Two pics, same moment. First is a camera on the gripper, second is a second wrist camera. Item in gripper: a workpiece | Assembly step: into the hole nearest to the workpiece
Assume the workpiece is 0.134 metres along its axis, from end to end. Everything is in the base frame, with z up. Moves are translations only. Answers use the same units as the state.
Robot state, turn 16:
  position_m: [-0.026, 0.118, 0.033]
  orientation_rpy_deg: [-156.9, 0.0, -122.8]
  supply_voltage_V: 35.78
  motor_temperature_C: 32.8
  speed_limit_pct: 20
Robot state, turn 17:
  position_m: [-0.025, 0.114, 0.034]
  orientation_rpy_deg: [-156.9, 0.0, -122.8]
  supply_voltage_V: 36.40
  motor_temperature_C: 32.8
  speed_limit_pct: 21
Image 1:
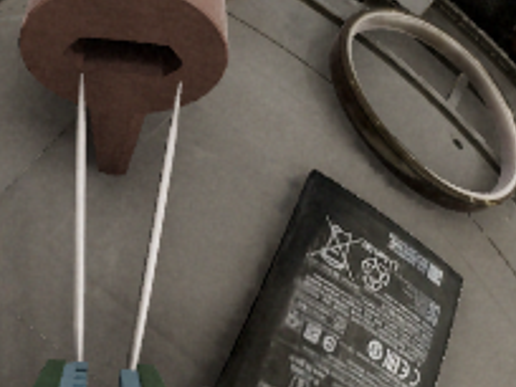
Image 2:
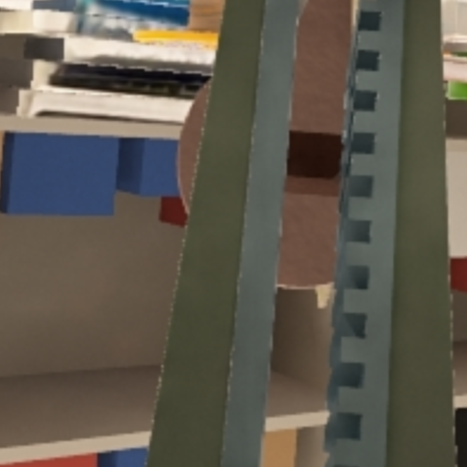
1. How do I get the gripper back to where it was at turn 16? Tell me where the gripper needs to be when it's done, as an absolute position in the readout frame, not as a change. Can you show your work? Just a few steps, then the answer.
Now at [-0.025, 0.114, 0.034]
Move by [-0.001, 0.004, -0.001]
x: -0.025 - 0.001 = -0.026
y: 0.114 + 0.004 = 0.118
z: 0.034 - 0.001 = 0.033
So: [-0.026, 0.118, 0.033]
